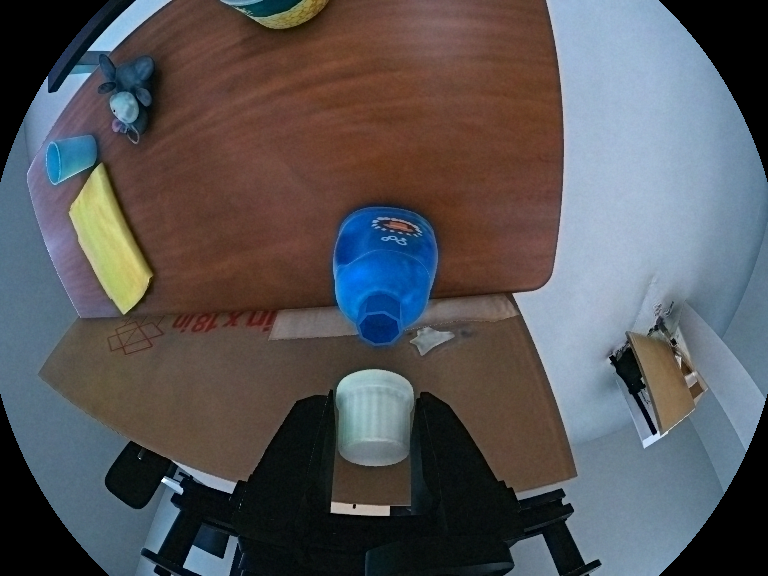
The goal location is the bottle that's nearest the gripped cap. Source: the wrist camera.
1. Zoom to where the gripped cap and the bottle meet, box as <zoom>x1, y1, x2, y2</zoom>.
<zoom>270, 270, 510, 510</zoom>
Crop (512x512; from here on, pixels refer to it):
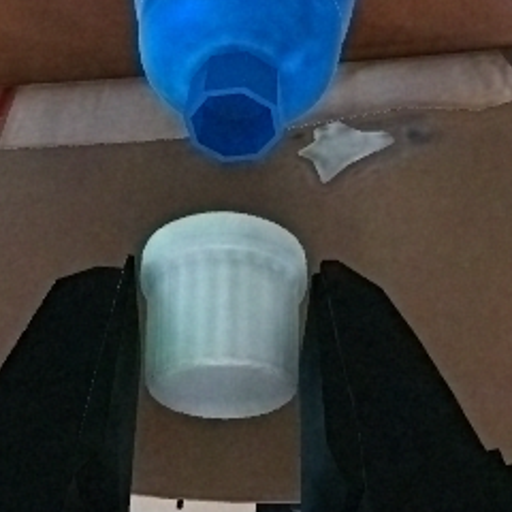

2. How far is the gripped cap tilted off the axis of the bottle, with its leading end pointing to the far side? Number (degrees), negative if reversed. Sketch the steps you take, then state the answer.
Leading end at (224, 260)
20 mm back along its center line: (222, 371)
If it were straight, that would be at (213, 371)
The difference has a component of 0.3 px to the near side
At about 2.93 px/mm, that's 0.3 / 2.93 = 0.1 mm
Its rear end leans asin(0.1 / 20) = 0° that way
Answer: 0

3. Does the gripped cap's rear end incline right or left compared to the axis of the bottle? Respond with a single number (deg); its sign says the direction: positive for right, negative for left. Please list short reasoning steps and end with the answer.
Leading end at (224, 260)
20 mm back along its center line: (222, 371)
If it were straight, that would be at (213, 371)
The difference has a component of 9.0 px right
At about 7.24 px/mm, that's 9.0 / 7.24 = 1.2 mm
Its rear end leans asin(1.2 / 20) = 3° that way, so its leading end points left
Answer: 3

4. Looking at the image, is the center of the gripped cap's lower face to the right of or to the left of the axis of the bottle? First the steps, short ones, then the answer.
Leading end at (224, 260), bottle at (233, 126)
Gap along the axis ≈ 34.2 mm
Pushed straight on, it lands at (237, 124)
Its miss has a component of 3.8 px right
Scale that way ≈ 4.92 px/mm
Offset = 3.8 / 4.92 = 0.8 mm
Answer: right
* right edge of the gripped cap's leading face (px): (304, 263)
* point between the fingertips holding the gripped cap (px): (222, 329)
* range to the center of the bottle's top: 12.0 cm
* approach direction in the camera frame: [0.05, -0.53, 0.85]
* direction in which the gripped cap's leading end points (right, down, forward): [-0.01, -0.53, 0.85]
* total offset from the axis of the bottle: 1.0 mm
